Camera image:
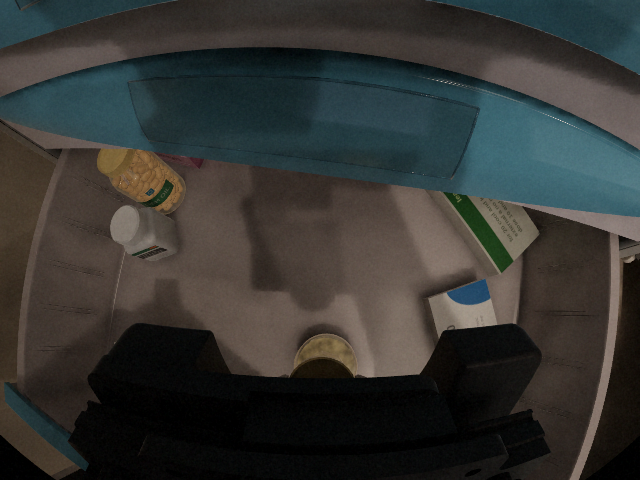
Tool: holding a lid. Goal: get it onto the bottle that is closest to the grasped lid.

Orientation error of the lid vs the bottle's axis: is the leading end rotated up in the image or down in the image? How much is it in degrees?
4.6° down

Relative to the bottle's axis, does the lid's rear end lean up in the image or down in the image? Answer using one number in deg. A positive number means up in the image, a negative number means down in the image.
4.6

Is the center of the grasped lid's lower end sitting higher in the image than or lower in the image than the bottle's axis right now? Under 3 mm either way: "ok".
ok

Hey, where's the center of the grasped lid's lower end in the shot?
(321, 387)

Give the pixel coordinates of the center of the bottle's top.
(324, 374)

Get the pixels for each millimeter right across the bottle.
1.5

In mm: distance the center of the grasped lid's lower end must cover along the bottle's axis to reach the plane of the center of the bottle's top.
Hard to tell from nearly end-on: roughly 20 to 42 mm. A look from the side would settle it.

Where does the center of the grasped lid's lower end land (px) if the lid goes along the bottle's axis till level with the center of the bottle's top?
(324, 373)

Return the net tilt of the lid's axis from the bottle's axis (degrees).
6.0

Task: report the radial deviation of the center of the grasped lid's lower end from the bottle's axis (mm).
0
